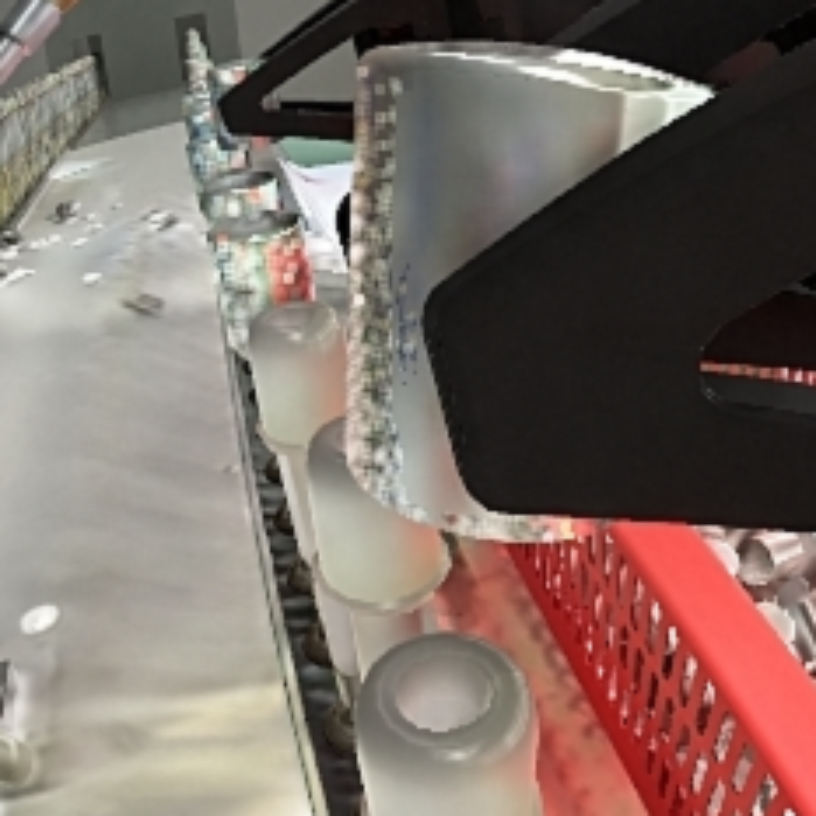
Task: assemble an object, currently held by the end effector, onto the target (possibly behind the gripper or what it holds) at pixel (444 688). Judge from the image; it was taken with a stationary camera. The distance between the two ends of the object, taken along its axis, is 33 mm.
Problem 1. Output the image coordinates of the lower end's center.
(496, 454)

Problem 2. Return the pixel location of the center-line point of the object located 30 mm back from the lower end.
(540, 90)

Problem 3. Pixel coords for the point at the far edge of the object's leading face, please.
(490, 392)

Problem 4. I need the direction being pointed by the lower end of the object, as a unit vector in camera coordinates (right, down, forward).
[-0.07, 0.78, 0.62]

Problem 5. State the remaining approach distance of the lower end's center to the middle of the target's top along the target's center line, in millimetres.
27.4 mm

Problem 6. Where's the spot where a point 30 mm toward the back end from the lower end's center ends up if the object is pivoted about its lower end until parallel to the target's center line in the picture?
(497, 90)

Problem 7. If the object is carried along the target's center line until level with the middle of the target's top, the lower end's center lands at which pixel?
(491, 664)

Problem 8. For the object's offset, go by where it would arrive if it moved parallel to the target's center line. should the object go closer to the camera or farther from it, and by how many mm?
closer to the camera, 3.2 mm

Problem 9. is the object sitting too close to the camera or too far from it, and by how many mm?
too far from the camera, 3.2 mm

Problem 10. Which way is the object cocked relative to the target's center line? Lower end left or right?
Left

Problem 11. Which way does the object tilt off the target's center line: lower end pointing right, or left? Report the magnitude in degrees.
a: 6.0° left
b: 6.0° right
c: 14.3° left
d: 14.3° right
a

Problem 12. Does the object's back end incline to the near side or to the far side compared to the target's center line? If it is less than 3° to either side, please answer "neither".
Far side
